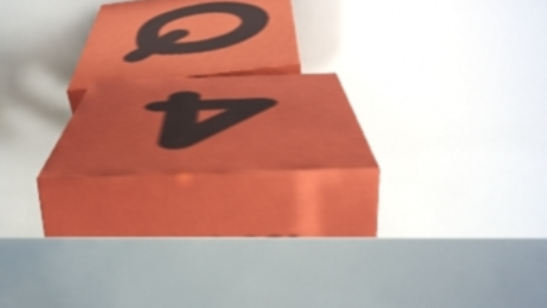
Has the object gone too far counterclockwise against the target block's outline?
No
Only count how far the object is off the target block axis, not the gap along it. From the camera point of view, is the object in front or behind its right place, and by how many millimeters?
In front, 2.5 mm
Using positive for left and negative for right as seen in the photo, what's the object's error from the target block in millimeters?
-4.2 mm
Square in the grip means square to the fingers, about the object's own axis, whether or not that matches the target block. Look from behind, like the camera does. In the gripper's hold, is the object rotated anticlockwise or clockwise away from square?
It's rotated anticlockwise by 2 degrees.
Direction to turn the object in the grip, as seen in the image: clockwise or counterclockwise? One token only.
clockwise
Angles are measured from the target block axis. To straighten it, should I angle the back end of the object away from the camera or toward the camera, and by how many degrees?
Away from the camera, 10 degrees
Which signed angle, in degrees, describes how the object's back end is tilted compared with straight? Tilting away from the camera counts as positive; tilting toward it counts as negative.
-10°
